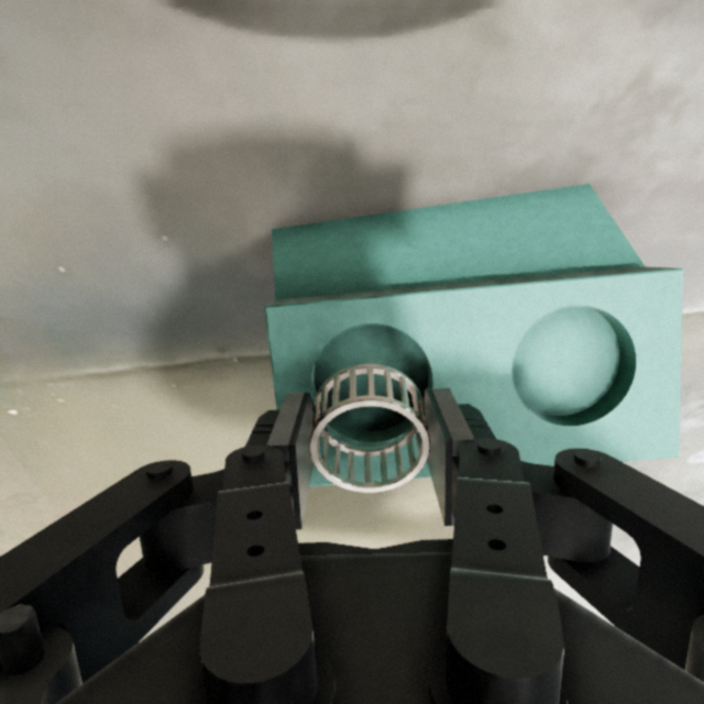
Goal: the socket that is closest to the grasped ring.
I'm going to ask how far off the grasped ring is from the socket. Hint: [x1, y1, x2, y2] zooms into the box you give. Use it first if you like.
[260, 300, 500, 540]
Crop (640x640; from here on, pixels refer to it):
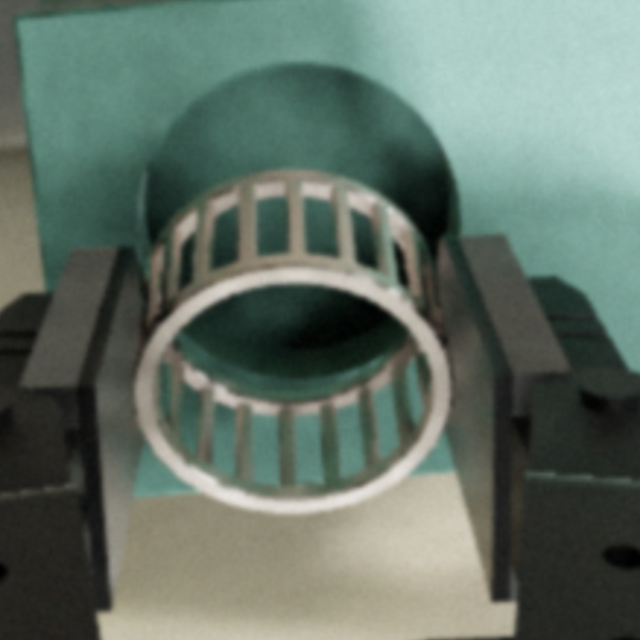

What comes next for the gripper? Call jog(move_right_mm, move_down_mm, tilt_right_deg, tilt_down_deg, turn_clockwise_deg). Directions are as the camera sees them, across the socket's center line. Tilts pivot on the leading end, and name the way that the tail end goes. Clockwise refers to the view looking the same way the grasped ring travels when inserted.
jog(1.2, -6.2, -1, -20, 0)
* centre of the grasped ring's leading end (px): (288, 292)
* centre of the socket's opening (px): (298, 223)
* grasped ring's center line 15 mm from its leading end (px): (292, 378)
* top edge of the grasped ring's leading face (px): (291, 167)
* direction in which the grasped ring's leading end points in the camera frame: [0.00, -0.51, 0.86]

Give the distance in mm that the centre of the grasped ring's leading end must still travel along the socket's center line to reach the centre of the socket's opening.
Can't tell exactly from nearly end-on: probably 0 to 18 mm. A look from the side would help.
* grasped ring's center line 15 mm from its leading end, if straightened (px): (291, 334)
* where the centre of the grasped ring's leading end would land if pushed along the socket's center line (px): (287, 274)
